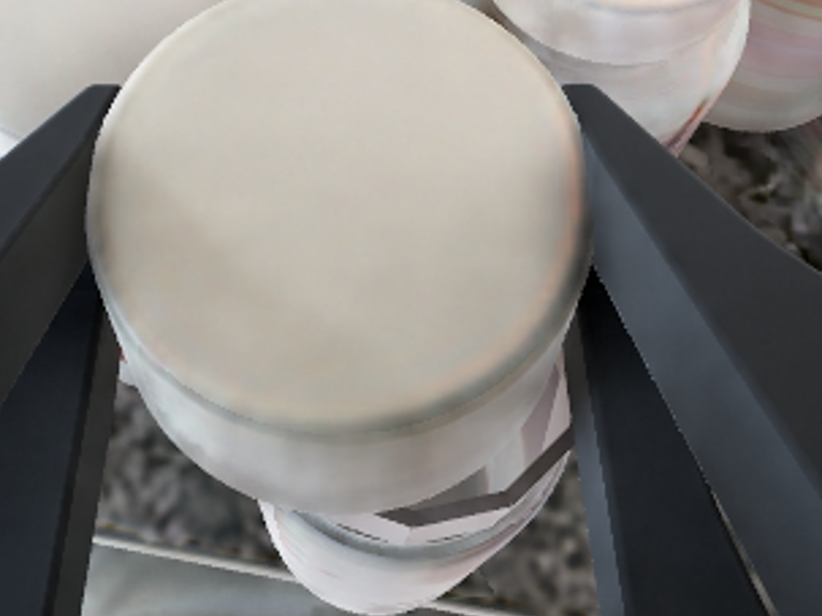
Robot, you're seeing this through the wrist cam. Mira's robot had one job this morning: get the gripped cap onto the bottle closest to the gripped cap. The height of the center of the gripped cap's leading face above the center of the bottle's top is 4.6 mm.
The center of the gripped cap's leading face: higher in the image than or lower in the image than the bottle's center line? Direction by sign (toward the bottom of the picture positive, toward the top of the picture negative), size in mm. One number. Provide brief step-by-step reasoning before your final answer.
Bottom at (341, 288), bottle at (420, 328)
Gap along the axis ≈ 4.6 mm
Pushed straight on, it lands at (341, 301)
Its miss has a component of 27.0 px toward the top of the picture
Scale that way ≈ 10.77 px/mm
Offset = 27.0 / 10.77 = 2.5 mm
Answer: -2.5
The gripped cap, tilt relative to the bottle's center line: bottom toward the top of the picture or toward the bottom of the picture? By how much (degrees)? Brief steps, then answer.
Bottom at (341, 288)
20 mm back along its center line: (341, 187)
If it were straight, that would be at (343, 219)
The difference has a component of 33.2 px toward the top of the picture
At about 12.43 px/mm, that's 33.2 / 12.43 = 2.7 mm
Its top leans asin(2.7 / 20) = 8° that way, so its bottom points toward the bottom of the picture
Answer: down, 8°
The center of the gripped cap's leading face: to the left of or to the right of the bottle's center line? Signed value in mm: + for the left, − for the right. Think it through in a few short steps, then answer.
Bottom at (341, 288), bottle at (420, 328)
Gap along the axis ≈ 4.6 mm
Pushed straight on, it lands at (341, 301)
Its miss has a component of 78.1 px to the left
Scale that way ≈ 10.73 px/mm
Offset = 78.1 / 10.73 = 7.3 mm
Answer: 7.3
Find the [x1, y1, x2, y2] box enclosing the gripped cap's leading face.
[123, 99, 560, 519]
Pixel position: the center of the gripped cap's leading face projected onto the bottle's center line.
(423, 316)
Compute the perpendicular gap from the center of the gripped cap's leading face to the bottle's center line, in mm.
7.7 mm
